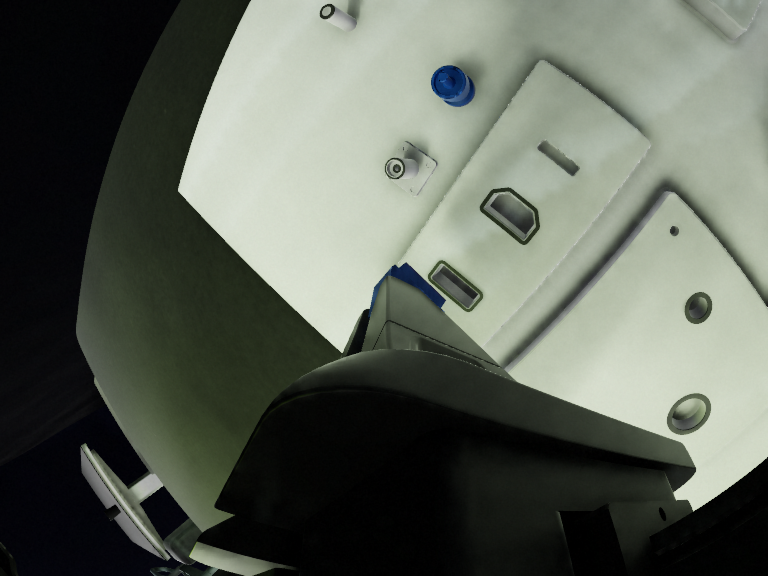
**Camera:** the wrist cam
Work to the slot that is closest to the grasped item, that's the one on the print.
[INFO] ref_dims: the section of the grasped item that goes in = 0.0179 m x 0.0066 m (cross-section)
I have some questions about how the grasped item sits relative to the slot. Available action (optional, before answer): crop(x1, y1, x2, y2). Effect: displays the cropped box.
crop(370, 190, 510, 330)
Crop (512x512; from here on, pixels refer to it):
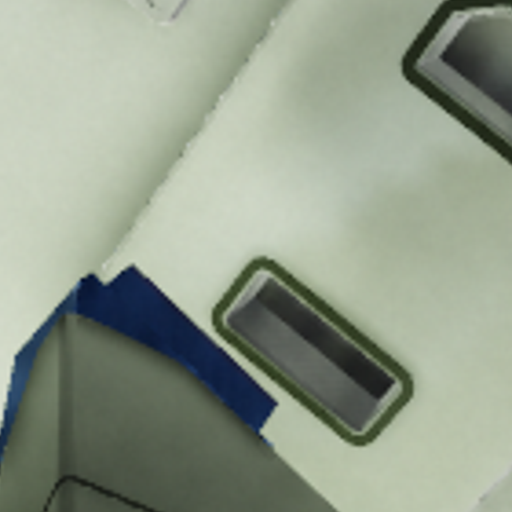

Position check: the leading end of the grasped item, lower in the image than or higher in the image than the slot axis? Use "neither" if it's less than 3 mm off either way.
Higher

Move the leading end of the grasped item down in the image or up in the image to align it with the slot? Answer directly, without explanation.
Down

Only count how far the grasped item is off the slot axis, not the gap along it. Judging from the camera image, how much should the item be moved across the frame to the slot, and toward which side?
5 mm toward the right

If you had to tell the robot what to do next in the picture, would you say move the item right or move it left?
I'd say move it right.

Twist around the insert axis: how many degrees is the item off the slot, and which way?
6°, clockwise

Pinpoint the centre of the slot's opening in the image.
x=311, y=352

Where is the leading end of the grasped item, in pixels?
x=182, y=356

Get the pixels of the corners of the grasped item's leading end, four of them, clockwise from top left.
x=132, y=262, x=279, y=403, x=231, y=448, x=88, y=311

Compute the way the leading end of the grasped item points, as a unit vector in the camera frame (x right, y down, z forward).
[0.40, -0.34, 0.85]

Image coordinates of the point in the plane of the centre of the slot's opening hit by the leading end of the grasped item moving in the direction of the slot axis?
x=274, y=279
